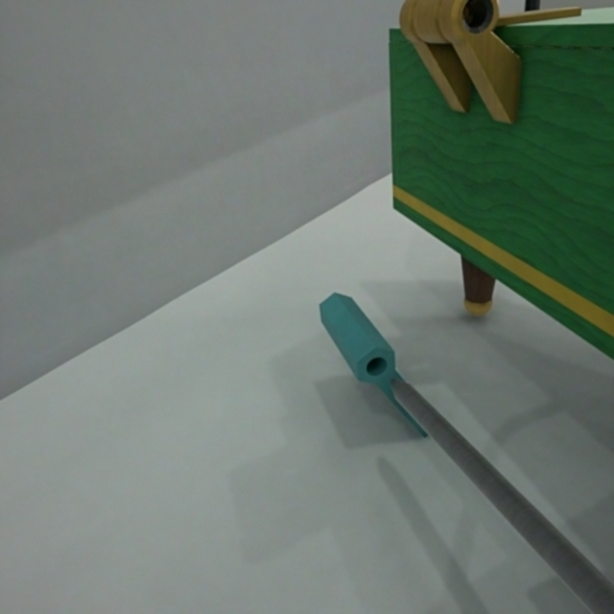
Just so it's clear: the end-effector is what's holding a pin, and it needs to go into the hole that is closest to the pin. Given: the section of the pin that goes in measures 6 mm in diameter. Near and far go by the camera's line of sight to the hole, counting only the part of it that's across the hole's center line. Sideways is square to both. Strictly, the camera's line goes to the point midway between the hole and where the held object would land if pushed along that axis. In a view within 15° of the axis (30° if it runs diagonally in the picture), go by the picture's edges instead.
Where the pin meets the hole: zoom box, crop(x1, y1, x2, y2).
crop(340, 330, 440, 430)
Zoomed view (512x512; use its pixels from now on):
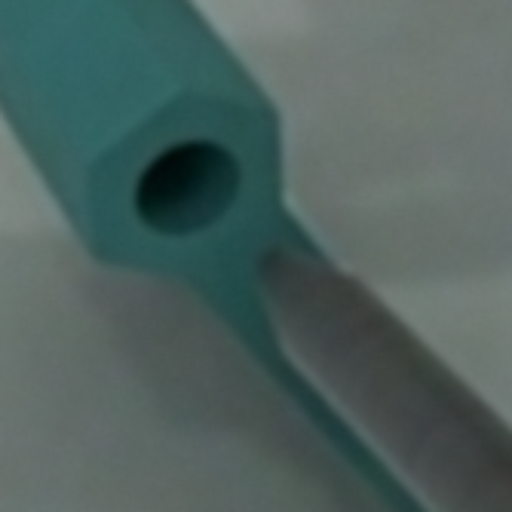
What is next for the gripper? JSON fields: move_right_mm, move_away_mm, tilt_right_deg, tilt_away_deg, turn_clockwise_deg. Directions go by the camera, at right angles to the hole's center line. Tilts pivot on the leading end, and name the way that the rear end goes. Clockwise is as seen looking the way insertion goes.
{"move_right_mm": -1.5, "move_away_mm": -2.2, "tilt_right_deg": -5, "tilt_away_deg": 4, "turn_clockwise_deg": 0}
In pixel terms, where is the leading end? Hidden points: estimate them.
(272, 263)
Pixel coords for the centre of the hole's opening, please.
(187, 188)
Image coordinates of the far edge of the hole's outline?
(213, 224)
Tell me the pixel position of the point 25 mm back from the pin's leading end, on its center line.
(488, 488)
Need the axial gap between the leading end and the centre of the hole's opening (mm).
7.2 mm
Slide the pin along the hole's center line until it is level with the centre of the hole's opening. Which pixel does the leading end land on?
(224, 197)
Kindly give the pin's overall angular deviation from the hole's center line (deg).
6°
